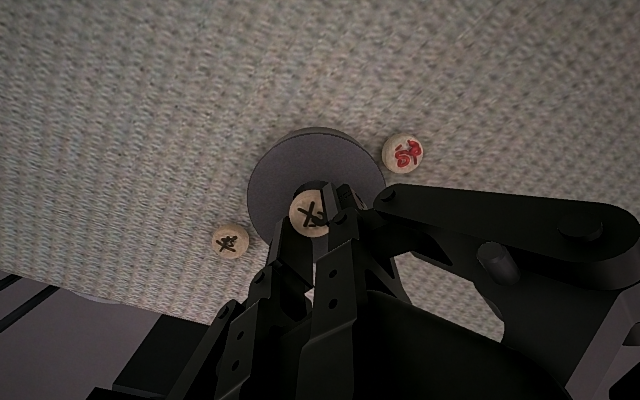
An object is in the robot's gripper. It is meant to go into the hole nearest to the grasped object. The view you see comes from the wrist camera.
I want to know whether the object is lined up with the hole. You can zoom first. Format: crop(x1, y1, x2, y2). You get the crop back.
crop(260, 150, 380, 270)
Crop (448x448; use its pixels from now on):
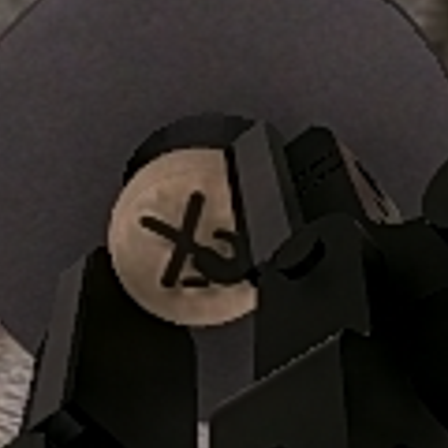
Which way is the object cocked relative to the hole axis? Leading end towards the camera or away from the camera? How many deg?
4° towards
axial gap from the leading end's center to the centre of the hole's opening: 0.0115 m
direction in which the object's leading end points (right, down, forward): [-0.05, -0.42, 0.90]
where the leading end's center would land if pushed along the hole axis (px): x=199, y=190
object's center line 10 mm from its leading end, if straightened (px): x=197, y=249
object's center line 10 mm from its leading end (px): x=200, y=253
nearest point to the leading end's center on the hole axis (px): x=214, y=234
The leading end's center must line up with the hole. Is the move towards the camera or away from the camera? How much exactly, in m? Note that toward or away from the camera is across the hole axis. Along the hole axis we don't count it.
0.0022 m away
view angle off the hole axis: 22°
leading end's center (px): x=198, y=220
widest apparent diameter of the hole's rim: 190 px
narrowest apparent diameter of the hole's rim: 175 px
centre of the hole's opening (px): x=213, y=204
